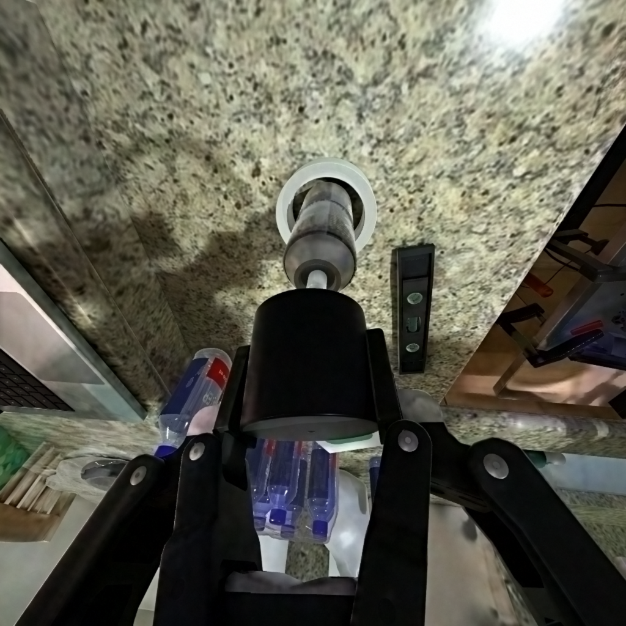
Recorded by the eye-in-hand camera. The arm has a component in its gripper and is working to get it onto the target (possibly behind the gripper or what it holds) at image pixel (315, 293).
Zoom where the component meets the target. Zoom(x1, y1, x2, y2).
zoom(240, 230, 410, 400)
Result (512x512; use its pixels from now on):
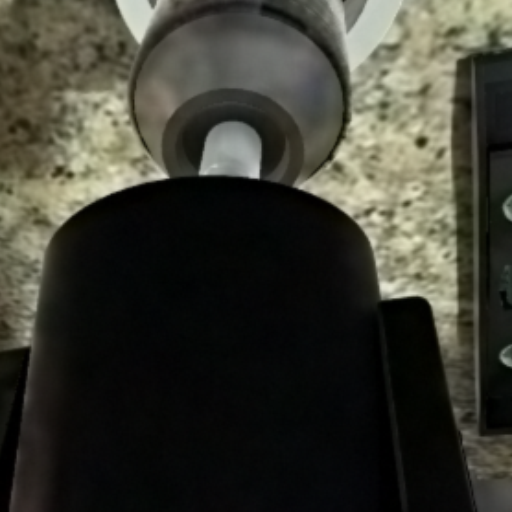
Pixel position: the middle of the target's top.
(227, 191)
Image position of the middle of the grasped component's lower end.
(209, 280)
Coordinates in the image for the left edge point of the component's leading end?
(43, 276)
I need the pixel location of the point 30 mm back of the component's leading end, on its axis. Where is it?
(212, 468)
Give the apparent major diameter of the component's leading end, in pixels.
331 px
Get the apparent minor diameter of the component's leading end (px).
181 px
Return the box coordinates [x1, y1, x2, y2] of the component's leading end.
[43, 173, 374, 354]
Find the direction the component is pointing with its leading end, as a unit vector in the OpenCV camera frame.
[-0.02, -0.82, 0.57]
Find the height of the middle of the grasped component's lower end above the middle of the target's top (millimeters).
32.1 mm
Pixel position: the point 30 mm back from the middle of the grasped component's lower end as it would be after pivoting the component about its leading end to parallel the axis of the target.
(186, 439)
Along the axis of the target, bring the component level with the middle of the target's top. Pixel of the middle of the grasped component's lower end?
(225, 166)
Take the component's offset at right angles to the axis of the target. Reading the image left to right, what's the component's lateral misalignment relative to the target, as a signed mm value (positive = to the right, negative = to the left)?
-0.9 mm
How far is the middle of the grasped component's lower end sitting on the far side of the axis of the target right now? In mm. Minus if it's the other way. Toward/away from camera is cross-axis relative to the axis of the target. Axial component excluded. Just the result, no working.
-5.7
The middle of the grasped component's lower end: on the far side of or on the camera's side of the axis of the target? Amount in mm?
Camera's side, 5.7 mm
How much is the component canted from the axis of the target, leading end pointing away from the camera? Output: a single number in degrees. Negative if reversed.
-15
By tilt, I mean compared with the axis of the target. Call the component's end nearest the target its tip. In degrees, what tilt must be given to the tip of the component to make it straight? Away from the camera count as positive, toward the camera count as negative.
+15°
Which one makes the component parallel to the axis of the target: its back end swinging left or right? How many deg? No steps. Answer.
Left, 8°
